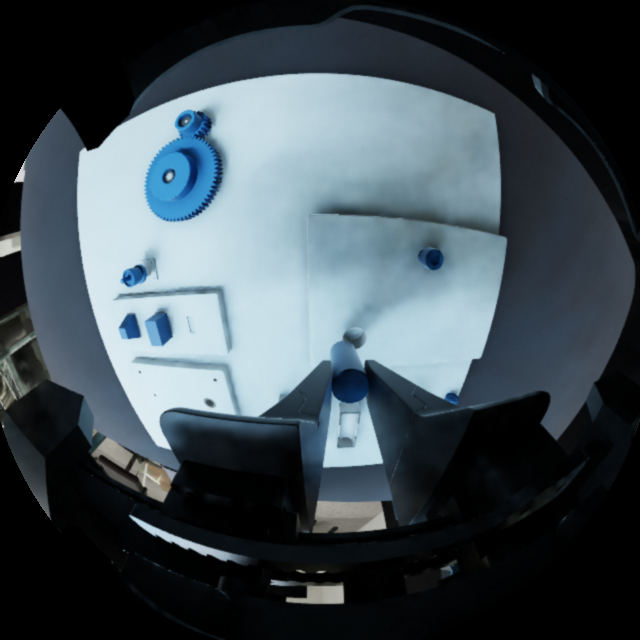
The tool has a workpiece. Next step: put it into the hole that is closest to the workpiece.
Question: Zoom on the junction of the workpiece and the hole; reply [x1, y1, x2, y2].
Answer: [270, 280, 430, 440]
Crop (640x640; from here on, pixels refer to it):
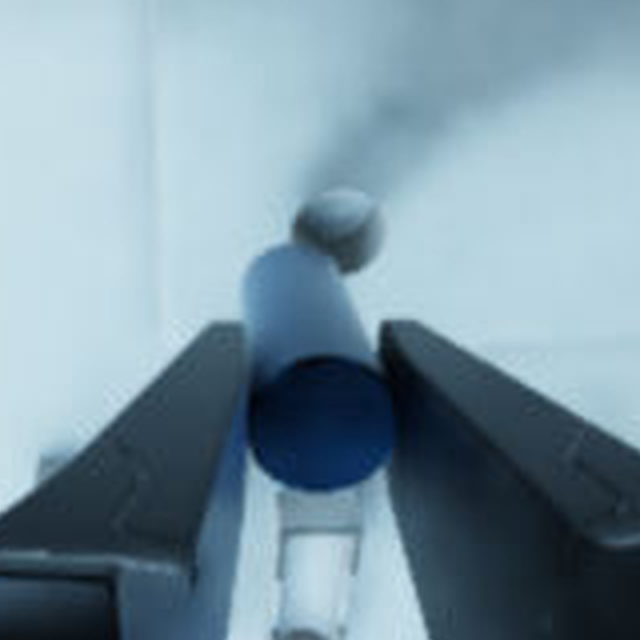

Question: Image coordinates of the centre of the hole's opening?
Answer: (338, 234)

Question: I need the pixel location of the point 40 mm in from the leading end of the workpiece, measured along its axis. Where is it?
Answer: (316, 394)

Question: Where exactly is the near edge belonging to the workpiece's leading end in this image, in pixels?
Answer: (278, 244)

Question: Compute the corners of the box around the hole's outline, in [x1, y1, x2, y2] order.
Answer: [291, 190, 386, 276]

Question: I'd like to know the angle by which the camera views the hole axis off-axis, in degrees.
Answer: 29°

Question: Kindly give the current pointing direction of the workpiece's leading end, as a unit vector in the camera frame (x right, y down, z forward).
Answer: [0.03, -0.15, 0.99]

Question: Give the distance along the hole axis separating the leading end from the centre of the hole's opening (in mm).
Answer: 19.4 mm

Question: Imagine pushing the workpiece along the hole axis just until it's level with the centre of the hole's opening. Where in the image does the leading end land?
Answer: (280, 233)

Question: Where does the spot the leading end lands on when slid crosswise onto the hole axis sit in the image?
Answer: (357, 293)

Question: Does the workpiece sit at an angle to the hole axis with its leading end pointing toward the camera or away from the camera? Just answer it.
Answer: Away

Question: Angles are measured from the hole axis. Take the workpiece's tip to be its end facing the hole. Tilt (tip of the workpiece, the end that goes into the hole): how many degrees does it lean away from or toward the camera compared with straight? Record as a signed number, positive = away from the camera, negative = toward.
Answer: 15°

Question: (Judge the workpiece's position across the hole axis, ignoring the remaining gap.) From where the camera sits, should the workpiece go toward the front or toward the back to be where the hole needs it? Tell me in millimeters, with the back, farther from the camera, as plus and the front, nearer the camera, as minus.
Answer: +2.9 mm

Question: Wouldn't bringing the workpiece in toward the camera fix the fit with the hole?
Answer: No
